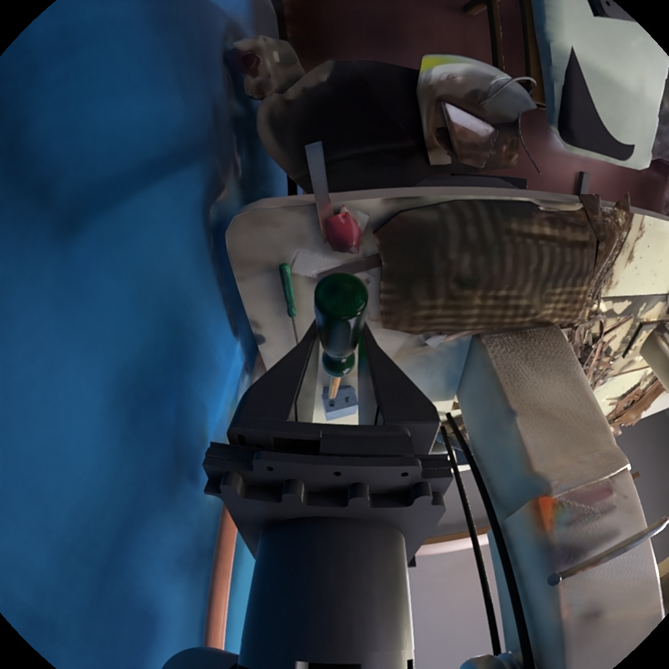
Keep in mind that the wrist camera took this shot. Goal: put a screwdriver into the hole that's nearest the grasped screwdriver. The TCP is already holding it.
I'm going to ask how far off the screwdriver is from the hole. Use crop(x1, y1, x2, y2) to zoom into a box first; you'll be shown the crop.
crop(280, 370, 380, 470)
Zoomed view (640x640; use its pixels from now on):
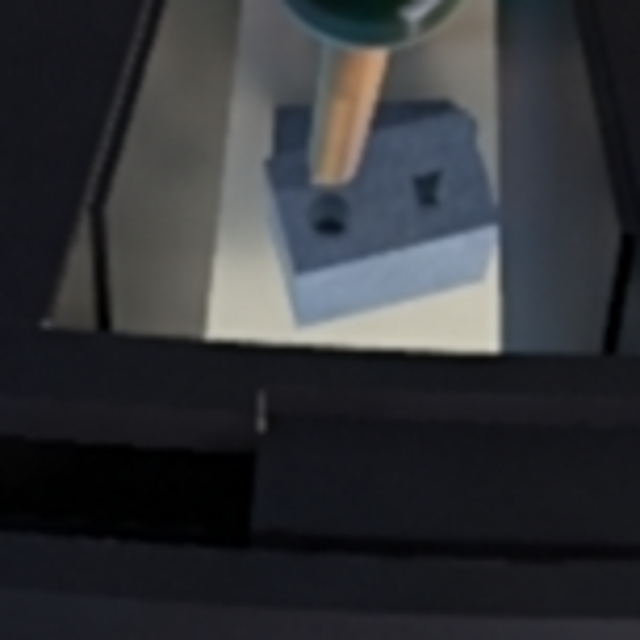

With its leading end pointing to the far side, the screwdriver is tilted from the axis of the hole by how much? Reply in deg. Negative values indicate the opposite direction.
5

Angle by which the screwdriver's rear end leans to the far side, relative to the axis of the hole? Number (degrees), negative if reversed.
-5

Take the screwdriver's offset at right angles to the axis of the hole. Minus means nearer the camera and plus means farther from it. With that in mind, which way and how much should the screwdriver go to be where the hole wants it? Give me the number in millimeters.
-5.5 mm

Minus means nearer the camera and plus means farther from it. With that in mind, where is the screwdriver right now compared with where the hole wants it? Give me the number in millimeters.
+5.5 mm
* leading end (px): [329, 179]
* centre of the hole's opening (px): [328, 214]
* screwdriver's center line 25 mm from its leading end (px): [331, 145]
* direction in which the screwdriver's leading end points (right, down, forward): [-0.02, 0.41, 0.91]
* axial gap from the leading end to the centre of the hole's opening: 1.2 mm
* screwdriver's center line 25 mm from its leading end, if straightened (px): [331, 131]
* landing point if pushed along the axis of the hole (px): [329, 181]
